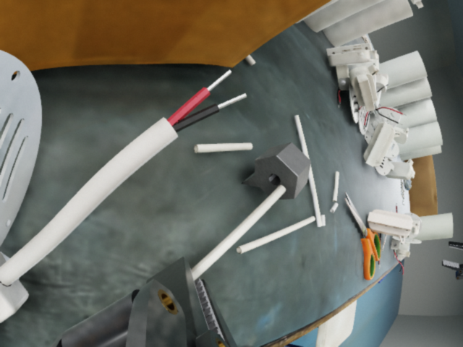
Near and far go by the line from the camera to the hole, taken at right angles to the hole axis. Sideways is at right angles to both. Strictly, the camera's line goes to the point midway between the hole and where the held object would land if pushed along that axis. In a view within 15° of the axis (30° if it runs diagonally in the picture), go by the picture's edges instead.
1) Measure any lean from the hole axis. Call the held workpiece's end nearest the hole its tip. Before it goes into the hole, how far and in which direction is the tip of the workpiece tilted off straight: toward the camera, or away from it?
11° toward the camera
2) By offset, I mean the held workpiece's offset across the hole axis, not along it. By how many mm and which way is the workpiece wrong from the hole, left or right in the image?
7.2 mm right
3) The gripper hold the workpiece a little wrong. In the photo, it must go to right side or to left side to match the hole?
Left side
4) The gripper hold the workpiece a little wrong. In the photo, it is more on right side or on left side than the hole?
Right side
